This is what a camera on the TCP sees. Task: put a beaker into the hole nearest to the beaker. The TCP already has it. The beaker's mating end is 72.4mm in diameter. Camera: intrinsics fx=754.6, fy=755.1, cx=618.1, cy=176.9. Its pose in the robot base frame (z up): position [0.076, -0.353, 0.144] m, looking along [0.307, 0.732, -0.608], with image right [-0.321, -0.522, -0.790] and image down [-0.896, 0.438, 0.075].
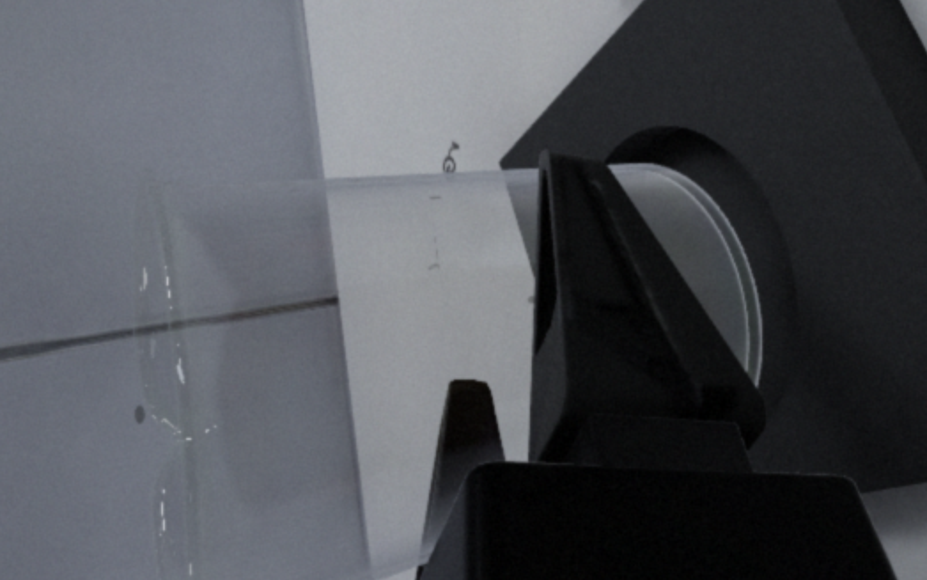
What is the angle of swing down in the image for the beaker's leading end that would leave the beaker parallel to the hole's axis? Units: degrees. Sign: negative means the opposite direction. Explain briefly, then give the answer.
Leading end at (660, 309)
50 mm back along its center line: (474, 346)
If it were straight, that would be at (477, 352)
The difference has a component of 7.1 px up in the image
At about 4.91 px/mm, that's 7.1 / 4.91 = 1.4 mm
Its back end leans asin(1.4 / 50) = 2° that way, so its leading end points down in the image
Answer: -2

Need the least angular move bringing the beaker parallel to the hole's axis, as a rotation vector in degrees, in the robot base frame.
[1, -2, 0]

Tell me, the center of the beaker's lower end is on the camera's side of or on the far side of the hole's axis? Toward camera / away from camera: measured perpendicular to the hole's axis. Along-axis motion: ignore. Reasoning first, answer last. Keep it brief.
Leading end at (660, 309), hole at (669, 286)
Gap along the axis ≈ 1.3 mm
Pushed straight in, it lands at (664, 308)
Its miss has a component of 10.5 px away from the camera
Scale that way ≈ 2.59 px/mm
Offset = 10.5 / 2.59 = 4.1 mm
Answer: Far side

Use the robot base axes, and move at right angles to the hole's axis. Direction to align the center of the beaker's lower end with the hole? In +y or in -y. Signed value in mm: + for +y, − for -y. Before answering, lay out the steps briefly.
Move down in the image ≈ -4.9 mm, along [-0.98, 0.18, 0.00]
Move away from the camera ≈ -4.1 mm, along [0.18, 0.98, 0.00]
y: -4.9 × 0.18 + -4.1 × 0.98 = -4.9 mm
Answer: -4.9

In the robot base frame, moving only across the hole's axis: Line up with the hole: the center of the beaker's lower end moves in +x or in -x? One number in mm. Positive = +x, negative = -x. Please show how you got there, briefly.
Move down in the image ≈ -4.9 mm, along [-0.98, 0.18, 0.00]
Move away from the camera ≈ -4.1 mm, along [0.18, 0.98, 0.00]
x: -4.9 × -0.98 + -4.1 × 0.18 = 4.1 mm
Answer: +4.1

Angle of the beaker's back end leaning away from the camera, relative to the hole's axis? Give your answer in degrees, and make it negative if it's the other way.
+1

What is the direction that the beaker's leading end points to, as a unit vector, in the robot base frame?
[-0.03, -0.01, -1.00]
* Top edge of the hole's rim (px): (634, 133)
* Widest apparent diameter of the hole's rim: 328 px
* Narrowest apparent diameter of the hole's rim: 211 px
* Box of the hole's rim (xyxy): [578, 125, 797, 449]
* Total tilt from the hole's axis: 2°
